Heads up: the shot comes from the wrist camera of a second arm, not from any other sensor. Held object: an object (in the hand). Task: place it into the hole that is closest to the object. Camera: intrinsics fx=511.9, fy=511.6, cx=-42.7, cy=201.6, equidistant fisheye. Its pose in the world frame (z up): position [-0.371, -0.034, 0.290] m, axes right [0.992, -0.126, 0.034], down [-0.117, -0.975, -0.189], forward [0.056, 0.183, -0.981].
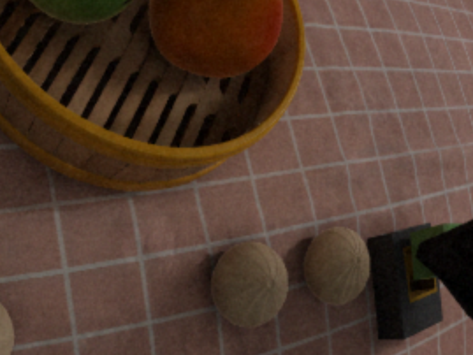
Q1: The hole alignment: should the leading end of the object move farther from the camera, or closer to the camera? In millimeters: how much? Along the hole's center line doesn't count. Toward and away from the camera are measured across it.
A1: Can't tell exactly from this view: somewhere between 4.0 mm closer and 7.0 mm farther. A closer look or another angle would help.
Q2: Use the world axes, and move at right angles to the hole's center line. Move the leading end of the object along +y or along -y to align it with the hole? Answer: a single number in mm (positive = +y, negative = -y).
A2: -10.9
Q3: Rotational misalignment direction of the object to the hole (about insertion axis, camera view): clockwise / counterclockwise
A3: clockwise
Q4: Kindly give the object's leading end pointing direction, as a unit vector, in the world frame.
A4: [0.00, -0.01, -1.00]
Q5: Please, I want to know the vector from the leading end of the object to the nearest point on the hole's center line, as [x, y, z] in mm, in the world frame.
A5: [2.9, -10.9, 0.0]
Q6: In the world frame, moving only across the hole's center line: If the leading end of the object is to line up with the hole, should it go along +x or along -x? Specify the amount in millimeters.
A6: Can't tell exactly from this view: somewhere between 6.0 mm -x and 5.0 mm +x. I'd look again from closer, or from another side.
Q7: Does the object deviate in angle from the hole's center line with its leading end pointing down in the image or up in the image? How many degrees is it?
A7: Down, 1 degree
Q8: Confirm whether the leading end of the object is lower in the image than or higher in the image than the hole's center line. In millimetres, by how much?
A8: Higher, 10.5 mm
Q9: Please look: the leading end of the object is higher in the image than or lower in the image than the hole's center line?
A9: Higher
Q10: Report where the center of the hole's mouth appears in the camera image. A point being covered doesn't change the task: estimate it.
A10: (420, 270)
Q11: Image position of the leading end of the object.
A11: (423, 255)
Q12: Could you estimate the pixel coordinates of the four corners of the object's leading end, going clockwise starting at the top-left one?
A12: (409, 232), (433, 232), (437, 277), (413, 280)
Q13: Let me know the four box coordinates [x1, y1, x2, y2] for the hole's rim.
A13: [405, 243, 435, 298]
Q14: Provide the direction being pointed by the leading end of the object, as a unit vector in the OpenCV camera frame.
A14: [-0.03, 0.20, 0.98]
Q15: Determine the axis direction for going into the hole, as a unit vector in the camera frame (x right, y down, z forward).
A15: [-0.03, 0.19, 0.98]
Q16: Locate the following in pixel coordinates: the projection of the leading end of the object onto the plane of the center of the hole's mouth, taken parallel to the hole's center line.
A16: (416, 256)
